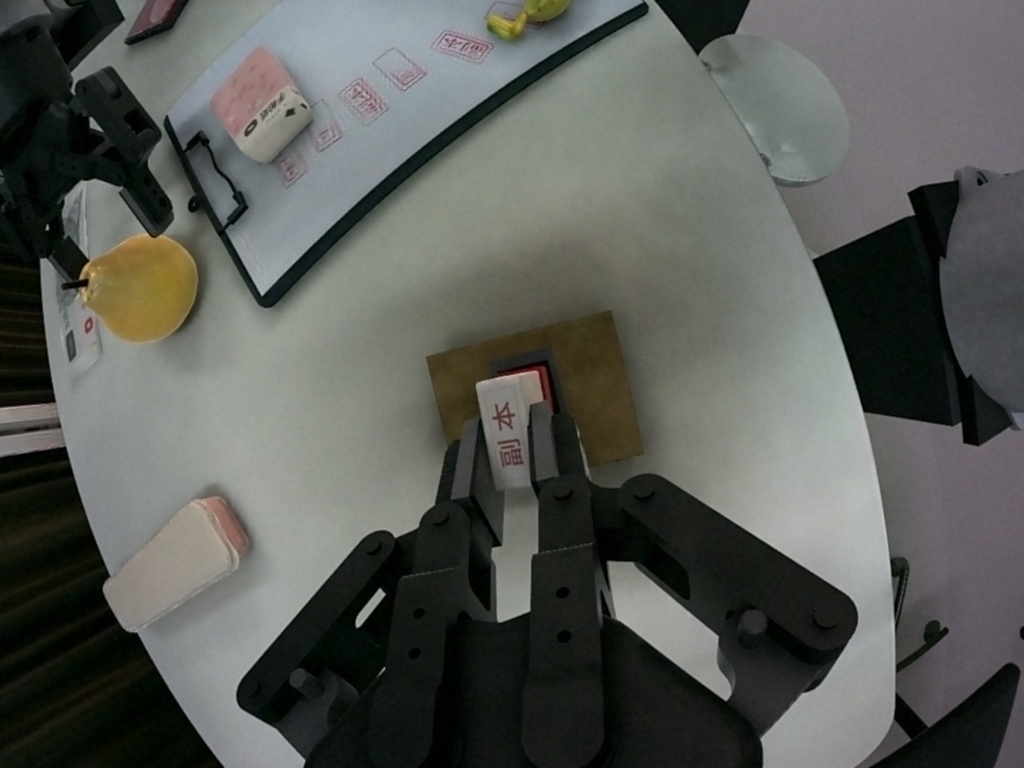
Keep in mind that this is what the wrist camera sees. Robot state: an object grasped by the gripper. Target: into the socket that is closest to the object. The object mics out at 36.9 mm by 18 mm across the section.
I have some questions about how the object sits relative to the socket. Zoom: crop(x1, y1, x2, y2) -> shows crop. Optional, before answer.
crop(430, 330, 620, 520)
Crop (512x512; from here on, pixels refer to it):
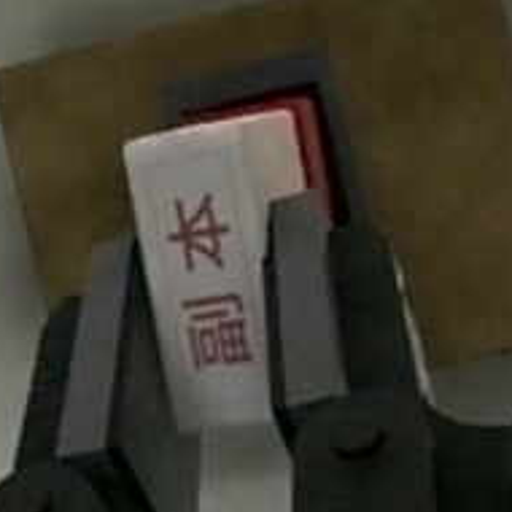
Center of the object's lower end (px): [276, 222]
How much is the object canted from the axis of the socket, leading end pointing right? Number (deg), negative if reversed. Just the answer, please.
+2
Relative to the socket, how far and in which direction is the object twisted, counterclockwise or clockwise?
It's twisted 3° clockwise.
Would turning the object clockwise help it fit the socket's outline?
No.
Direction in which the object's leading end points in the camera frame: [0.16, -0.04, 0.99]
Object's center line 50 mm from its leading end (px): [227, 265]
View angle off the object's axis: 9 deg
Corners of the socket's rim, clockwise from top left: [178, 111], [317, 77], [377, 329], [239, 360]
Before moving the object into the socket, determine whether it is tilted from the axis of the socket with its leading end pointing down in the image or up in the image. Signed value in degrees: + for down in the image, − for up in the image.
0
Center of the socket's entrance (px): [278, 221]
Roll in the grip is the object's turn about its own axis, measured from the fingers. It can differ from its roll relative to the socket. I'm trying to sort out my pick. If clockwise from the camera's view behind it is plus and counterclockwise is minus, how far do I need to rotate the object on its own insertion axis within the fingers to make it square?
-5°
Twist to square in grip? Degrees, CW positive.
-5°
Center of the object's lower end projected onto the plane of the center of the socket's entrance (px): [278, 219]
